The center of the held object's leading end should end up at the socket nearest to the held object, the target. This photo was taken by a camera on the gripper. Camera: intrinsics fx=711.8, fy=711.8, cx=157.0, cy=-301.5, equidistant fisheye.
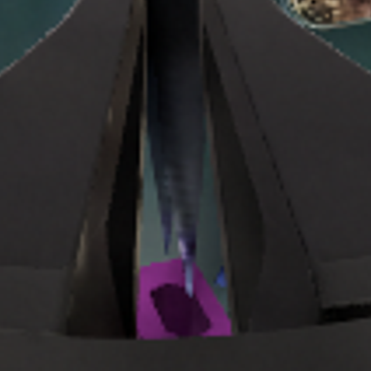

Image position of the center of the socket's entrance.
(179,310)
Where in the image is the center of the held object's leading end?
(178,273)
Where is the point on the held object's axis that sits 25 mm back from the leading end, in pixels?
(176,210)
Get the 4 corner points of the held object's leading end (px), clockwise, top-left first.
(164,253), (168,252), (192,294), (188,296)
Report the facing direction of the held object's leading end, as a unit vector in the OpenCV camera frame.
[0.03, 0.99, 0.17]
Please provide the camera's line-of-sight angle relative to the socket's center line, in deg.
39
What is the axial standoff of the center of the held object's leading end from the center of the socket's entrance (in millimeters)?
2.1
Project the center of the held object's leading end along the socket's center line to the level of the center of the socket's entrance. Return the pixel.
(178,279)
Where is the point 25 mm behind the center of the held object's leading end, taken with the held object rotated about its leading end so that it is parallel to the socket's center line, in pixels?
(178,200)
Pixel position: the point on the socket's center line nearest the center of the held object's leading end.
(179,304)
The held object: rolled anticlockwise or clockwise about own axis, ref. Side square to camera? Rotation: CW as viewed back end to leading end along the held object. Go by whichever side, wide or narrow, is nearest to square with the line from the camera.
Anticlockwise
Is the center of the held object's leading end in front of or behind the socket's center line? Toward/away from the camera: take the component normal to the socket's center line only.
Behind
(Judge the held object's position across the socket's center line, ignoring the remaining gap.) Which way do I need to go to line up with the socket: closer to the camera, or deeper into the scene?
Closer to the camera.
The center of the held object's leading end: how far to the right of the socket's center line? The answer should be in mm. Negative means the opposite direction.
-0.3
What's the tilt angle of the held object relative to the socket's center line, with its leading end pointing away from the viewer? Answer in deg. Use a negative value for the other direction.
8
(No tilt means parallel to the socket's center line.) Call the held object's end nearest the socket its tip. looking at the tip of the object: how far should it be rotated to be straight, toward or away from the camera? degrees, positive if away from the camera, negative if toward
-8°
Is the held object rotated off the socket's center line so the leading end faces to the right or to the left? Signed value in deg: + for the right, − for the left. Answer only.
1
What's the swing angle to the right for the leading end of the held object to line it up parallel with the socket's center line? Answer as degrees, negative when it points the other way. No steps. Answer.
-1
